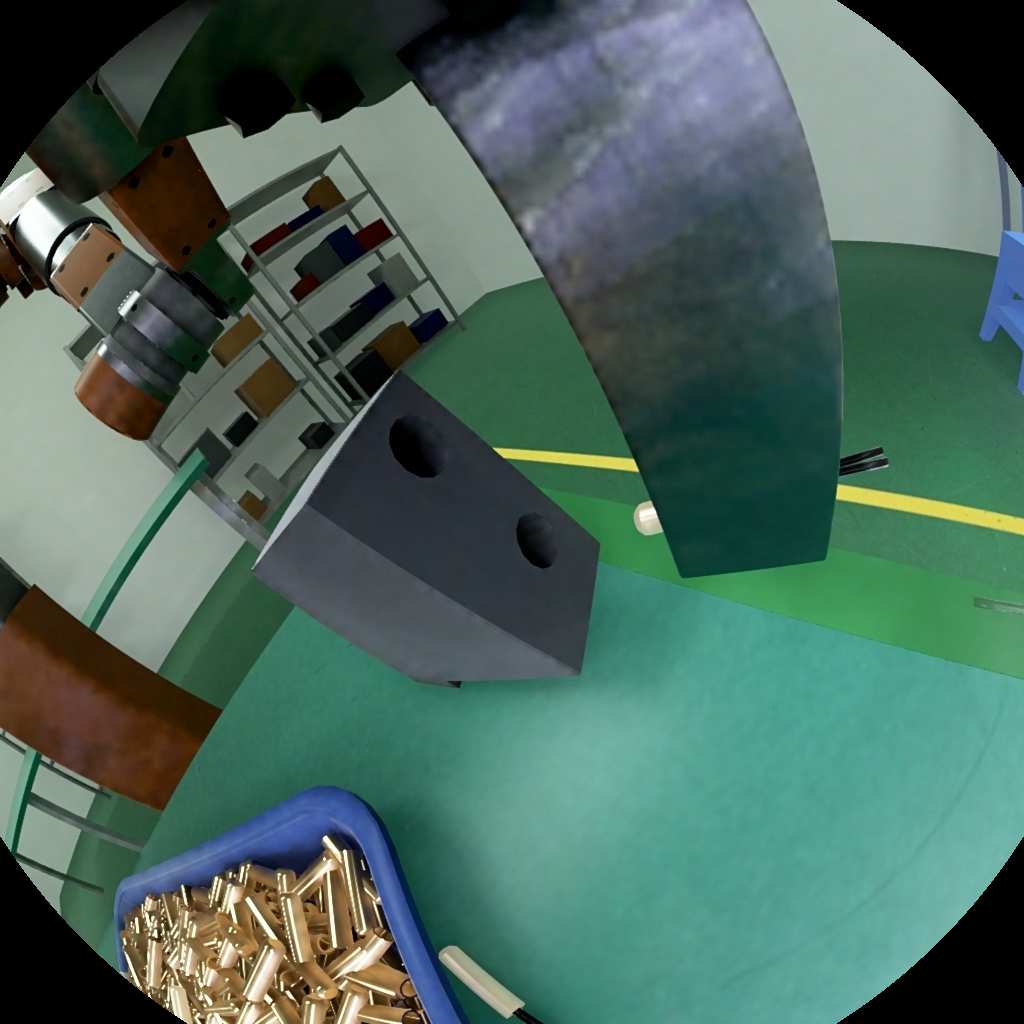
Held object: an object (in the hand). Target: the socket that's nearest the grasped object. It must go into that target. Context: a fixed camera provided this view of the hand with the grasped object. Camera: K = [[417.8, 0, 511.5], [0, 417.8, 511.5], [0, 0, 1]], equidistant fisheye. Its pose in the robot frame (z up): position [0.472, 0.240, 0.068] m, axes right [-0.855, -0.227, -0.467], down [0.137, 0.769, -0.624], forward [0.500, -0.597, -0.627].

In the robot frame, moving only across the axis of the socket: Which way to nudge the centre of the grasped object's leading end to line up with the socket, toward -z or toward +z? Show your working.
Move toward the bottom of the picture ≈ -3.1 mm, along [-0.20, 0.71, -0.68]
Move away from the viewer ≈ -3.1 mm, along [-0.21, -0.71, -0.68]
z: -3.1 × -0.68 + -3.1 × -0.68 = 4.2 mm
=> +z
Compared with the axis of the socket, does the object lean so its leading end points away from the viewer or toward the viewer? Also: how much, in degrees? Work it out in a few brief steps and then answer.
If it were straight, the object would be seen about 64° from end-on
It's seen about 69° from end-on
Its rear end leans 69 - 64 = 5° away from the viewer, so its leading end points toward the viewer
=> Toward, 5°
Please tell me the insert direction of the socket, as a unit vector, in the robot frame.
[0.96, 0.00, -0.29]
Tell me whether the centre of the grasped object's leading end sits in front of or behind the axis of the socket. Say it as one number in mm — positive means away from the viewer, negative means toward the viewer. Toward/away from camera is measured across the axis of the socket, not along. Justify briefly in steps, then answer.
Leading end at [638, 521], socket at [538, 539]
Gap along the axis ≈ 20.1 mm
Pushed straight in, it lands at [552, 551]
Its miss has a component of 9.8 px away from the viewer
Scale that way ≈ 3.16 px/mm
Offset = 9.8 / 3.16 = 3.1 mm
=> +3.1
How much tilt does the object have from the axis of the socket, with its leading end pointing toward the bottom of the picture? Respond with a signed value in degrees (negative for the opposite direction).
-5
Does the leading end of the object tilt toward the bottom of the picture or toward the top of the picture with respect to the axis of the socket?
Up
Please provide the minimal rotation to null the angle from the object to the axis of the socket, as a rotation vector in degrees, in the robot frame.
[0, 7, 0]
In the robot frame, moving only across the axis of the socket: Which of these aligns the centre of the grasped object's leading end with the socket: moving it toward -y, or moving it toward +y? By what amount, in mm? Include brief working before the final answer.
Move toward the bottom of the picture ≈ -3.1 mm, along [-0.20, 0.71, -0.68]
Move away from the viewer ≈ -3.1 mm, along [-0.21, -0.71, -0.68]
y: -3.1 × 0.71 + -3.1 × -0.71 = 0.0 mm
=> 0.0 mm
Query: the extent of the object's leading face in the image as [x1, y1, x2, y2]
[631, 505, 644, 537]
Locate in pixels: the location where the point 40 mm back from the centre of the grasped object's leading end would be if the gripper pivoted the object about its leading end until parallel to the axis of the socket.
[860, 435]
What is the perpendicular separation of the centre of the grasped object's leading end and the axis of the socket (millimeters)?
4.4 mm
